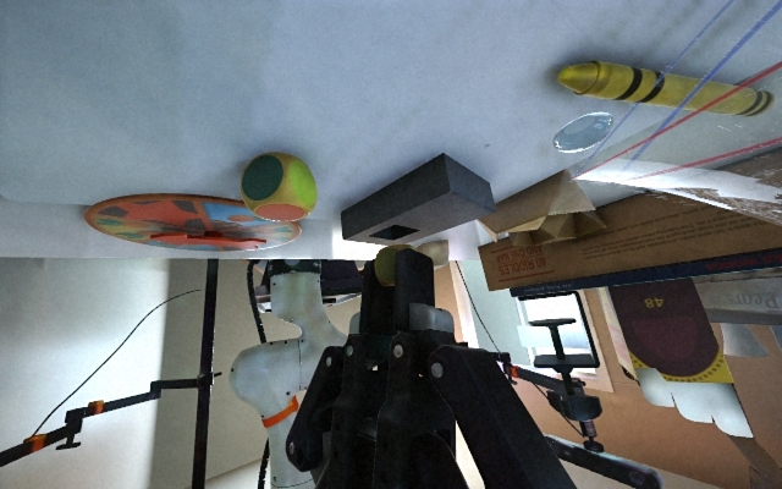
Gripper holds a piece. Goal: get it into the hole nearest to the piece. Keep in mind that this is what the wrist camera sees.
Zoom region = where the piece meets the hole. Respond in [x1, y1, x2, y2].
[330, 180, 460, 310]
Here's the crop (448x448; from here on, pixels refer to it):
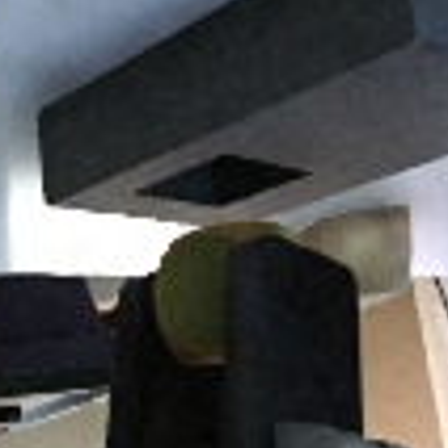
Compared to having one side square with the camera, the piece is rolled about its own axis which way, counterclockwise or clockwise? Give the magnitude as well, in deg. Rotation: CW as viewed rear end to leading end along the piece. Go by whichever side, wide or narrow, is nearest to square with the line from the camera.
Counterclockwise, 26°
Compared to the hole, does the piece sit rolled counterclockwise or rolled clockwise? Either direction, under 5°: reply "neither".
Clockwise
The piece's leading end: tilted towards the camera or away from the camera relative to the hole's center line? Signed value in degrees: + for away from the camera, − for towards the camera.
1
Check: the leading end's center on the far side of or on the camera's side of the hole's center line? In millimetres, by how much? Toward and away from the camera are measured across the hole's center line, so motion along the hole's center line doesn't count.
Hard to tell from this view: somewhere between 7.0 mm to the camera's side and 3.0 mm to the far side. I'd look again from closer, or from another side.
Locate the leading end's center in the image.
(229, 236)
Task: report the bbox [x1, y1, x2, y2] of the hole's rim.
[129, 153, 314, 207]
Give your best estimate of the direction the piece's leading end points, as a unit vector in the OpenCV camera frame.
[-0.12, -0.96, 0.26]
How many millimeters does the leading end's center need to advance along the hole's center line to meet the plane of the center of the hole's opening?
9.0 mm
